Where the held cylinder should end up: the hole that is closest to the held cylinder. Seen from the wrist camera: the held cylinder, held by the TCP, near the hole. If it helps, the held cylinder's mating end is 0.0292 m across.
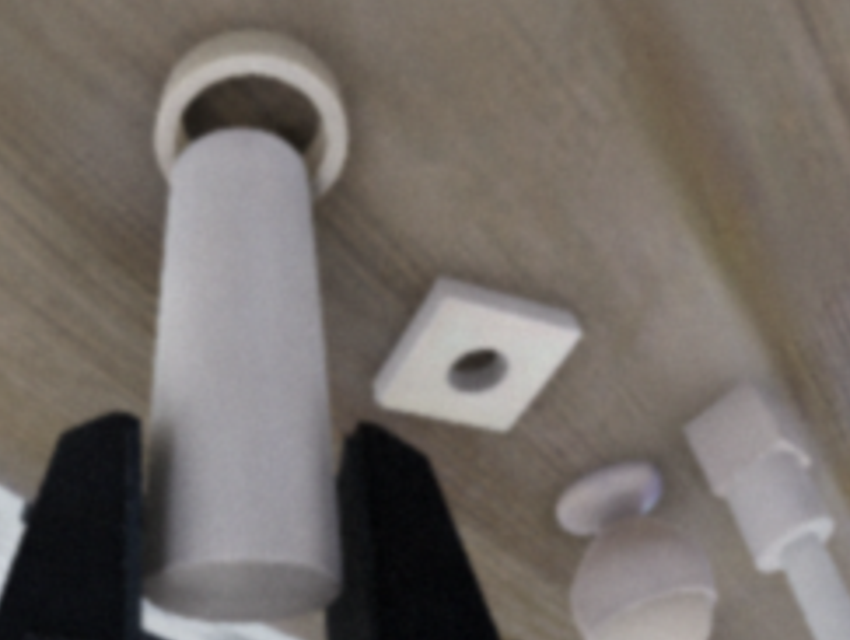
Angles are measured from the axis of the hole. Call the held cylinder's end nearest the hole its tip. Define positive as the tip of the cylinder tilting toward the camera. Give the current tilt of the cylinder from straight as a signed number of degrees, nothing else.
9
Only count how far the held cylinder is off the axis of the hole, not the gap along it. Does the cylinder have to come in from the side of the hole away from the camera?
Yes
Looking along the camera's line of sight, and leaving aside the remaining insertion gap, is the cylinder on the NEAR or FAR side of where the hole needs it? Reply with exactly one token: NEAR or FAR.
FAR
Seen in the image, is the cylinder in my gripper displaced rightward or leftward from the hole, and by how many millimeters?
Leftward, 2.5 mm
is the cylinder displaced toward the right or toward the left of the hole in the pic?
toward the left
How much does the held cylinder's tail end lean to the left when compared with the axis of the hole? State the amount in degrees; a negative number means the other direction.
-1
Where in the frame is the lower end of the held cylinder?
(239, 182)
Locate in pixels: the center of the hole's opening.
(251, 145)
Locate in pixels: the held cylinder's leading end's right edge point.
(307, 181)
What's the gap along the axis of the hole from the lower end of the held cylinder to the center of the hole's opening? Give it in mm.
2.5 mm
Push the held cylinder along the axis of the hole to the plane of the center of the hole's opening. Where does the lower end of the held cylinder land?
(239, 176)
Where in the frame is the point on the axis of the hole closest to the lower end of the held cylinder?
(251, 150)
